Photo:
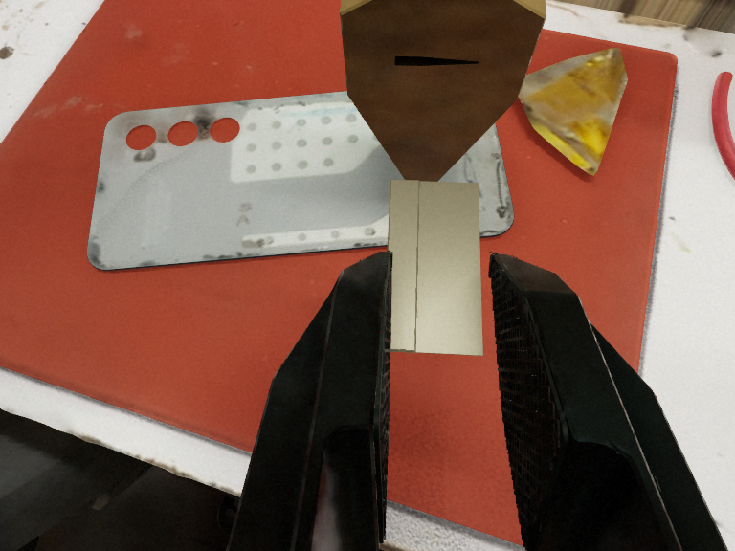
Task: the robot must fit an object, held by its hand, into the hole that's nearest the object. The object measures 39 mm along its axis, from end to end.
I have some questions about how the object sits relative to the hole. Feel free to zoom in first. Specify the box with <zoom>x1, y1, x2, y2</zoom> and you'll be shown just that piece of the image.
<zoom>220, 0, 650, 430</zoom>
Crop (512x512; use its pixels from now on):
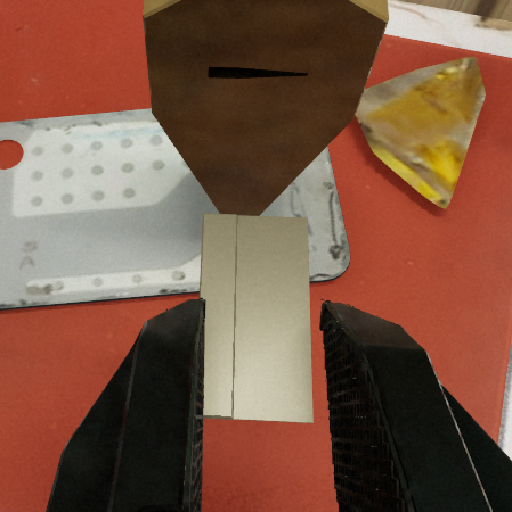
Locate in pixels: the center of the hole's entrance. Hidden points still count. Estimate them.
(257, 73)
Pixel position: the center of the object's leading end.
(255, 216)
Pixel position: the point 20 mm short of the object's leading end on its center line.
(254, 313)
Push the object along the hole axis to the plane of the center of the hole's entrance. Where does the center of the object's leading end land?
(256, 67)
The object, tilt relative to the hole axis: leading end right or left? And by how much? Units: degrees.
0.1 degrees left
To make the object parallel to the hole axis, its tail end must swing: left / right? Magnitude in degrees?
0.1 degrees left
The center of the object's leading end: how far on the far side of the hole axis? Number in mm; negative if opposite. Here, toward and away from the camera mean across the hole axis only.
-2
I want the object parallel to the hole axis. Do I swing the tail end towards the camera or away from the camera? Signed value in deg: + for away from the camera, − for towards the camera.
0.3
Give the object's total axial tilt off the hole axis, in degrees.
0.4
